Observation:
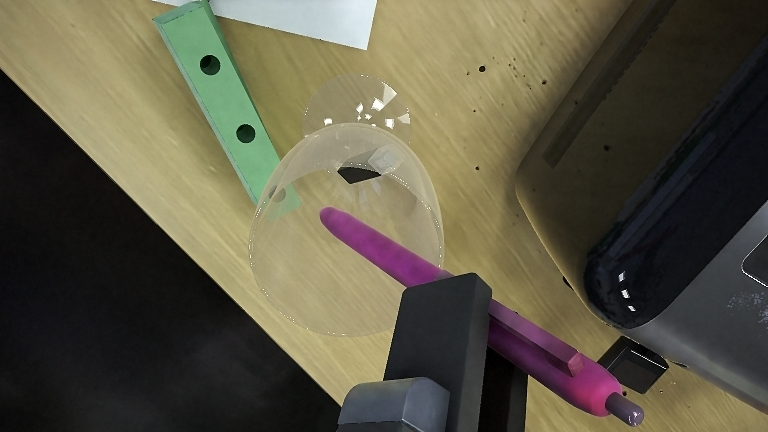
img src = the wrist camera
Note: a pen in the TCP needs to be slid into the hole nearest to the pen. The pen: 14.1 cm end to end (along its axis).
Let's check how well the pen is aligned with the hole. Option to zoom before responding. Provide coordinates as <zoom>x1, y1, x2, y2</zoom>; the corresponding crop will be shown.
<zoom>180, 110, 380, 310</zoom>
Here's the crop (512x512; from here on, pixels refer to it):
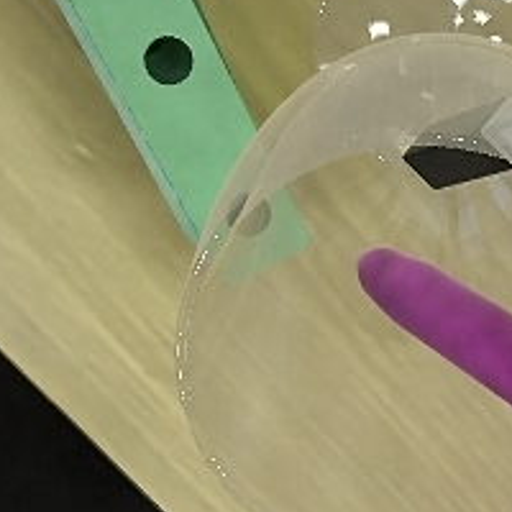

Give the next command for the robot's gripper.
Swing the pen's tail end 3° left and 5° down in the image, pivoting on its leading end. Move the pen 4 mm right and 4 mm down in the image. Then push it straight in.
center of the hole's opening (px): (168, 60)
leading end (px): (363, 260)
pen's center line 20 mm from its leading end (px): (420, 297)
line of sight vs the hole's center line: 18°
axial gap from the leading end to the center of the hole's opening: 145 mm
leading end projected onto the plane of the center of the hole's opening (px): (147, 45)
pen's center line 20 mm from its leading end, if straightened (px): (414, 310)
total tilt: 6°
